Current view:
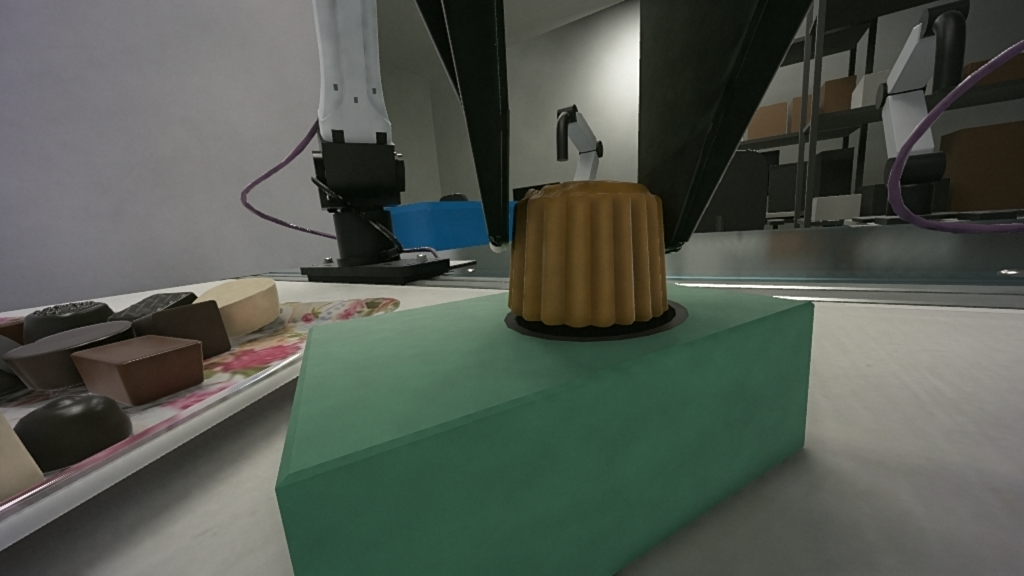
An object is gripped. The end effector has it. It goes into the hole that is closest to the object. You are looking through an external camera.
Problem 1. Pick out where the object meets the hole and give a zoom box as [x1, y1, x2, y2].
[480, 150, 770, 440]
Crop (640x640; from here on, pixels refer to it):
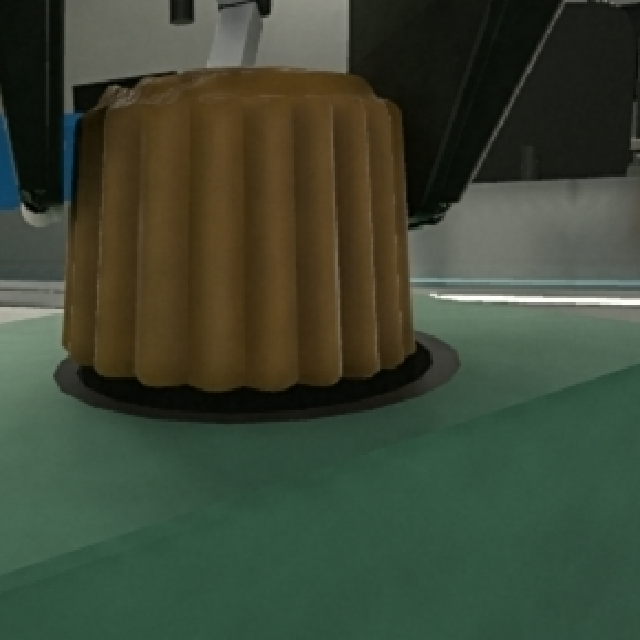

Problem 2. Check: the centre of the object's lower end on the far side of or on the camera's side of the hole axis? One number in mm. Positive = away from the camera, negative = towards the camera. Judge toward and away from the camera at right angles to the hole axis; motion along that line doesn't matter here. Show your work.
Bottom at [233, 342], hole at [248, 356]
Gap along the axis ≈ 1.7 mm
Pushed straight in, it lands at [234, 362]
Its miss has a component of 5.5 px towards the camera
Scale that way ≈ 3.0 px/mm
Offset = 5.5 / 3.0 = 1.8 mm
So: -1.8

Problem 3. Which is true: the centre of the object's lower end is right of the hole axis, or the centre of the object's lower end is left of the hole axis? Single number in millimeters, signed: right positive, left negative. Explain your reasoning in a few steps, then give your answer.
Bottom at [233, 342], hole at [248, 356]
Gap along the axis ≈ 1.7 mm
Pushed straight in, it lands at [234, 362]
Its miss has a component of 14.4 px left
Scale that way ≈ 11.84 px/mm
Offset = 14.4 / 11.84 = 1.2 mm
So: -1.2

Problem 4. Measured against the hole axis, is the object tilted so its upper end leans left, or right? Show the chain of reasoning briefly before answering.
Bottom at [233, 342]
20 mm back along its center line: [234, 100]
If it were straight, that would be at [222, 101]
The difference has a component of 12.5 px right
At about 12.73 px/mm, that's 12.5 / 12.73 = 1.0 mm
Its upper end leans asin(1.0 / 20) = 3° that way, so its bottom points left
So: right

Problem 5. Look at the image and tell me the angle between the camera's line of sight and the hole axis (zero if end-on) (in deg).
75 degrees

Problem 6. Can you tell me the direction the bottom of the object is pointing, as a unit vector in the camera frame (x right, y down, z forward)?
[0.03, 0.98, 0.18]

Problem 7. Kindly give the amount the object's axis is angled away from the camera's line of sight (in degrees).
77 degrees

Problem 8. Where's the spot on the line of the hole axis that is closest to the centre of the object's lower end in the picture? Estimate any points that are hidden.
[247, 337]

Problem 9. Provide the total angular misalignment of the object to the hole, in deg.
3 degrees
